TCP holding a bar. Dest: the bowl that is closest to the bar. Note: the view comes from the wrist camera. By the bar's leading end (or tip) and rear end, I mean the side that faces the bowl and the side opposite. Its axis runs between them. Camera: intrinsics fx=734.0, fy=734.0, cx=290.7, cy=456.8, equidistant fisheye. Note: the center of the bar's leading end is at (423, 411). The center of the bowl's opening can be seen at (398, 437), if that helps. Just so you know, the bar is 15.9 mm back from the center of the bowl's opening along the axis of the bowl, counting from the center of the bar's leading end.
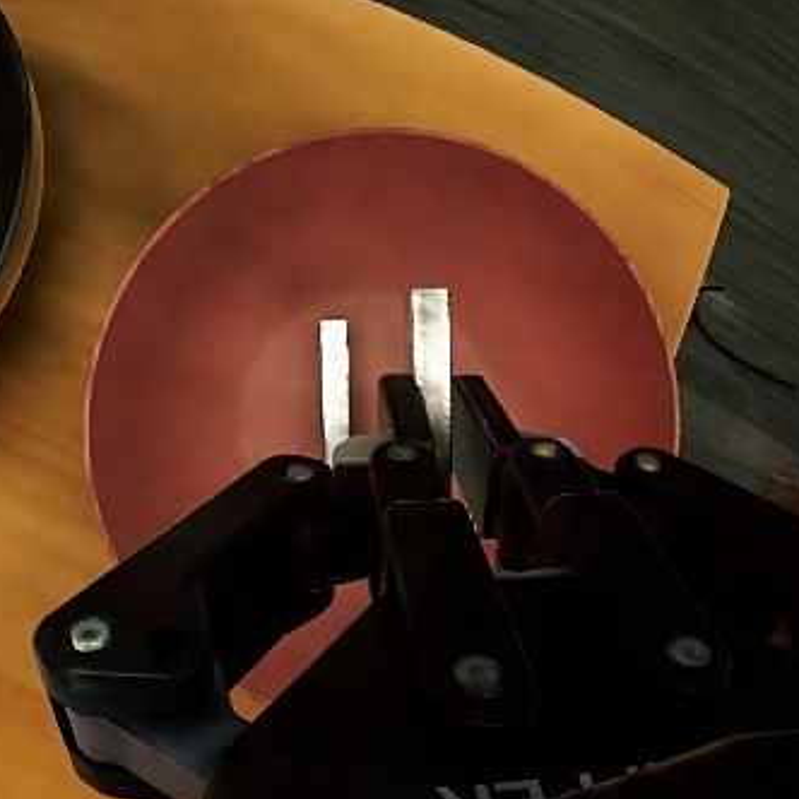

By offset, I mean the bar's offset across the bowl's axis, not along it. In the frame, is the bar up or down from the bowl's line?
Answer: It's up from the line in the frame.

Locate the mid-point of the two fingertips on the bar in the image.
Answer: (429, 414)

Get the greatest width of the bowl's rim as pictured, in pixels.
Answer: 590 px

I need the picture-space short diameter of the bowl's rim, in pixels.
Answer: 580 px

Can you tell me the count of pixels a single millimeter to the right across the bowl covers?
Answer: 3.7

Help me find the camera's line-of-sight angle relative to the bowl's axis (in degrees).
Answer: 10°

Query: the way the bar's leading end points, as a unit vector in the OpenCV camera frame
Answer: [0.01, -0.11, 0.99]

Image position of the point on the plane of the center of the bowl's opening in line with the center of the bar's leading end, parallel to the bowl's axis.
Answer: (412, 407)

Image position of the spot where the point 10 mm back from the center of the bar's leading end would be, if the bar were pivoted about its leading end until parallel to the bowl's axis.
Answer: (431, 413)
